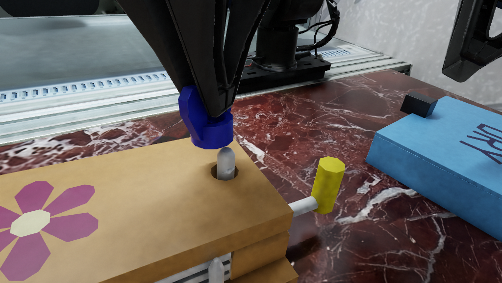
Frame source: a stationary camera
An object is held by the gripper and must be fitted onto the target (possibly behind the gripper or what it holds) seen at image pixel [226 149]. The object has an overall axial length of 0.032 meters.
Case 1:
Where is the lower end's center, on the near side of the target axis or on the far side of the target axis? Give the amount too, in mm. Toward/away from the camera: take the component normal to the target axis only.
far side, 6.3 mm
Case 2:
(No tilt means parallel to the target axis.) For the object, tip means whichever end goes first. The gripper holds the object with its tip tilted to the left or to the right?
The tip is tilted to the right.
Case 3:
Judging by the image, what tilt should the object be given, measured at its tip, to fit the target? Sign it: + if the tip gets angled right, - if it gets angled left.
-3°
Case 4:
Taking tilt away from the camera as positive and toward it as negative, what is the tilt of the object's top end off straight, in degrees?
+3°
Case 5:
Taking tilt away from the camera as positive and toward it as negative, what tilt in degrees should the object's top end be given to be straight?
-3°
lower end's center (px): [212, 138]
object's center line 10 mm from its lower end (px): [211, 121]
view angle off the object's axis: 60°
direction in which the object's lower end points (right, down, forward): [-0.01, 0.86, 0.52]
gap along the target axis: 2.1 mm
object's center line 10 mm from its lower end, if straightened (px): [212, 121]
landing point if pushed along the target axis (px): [212, 142]
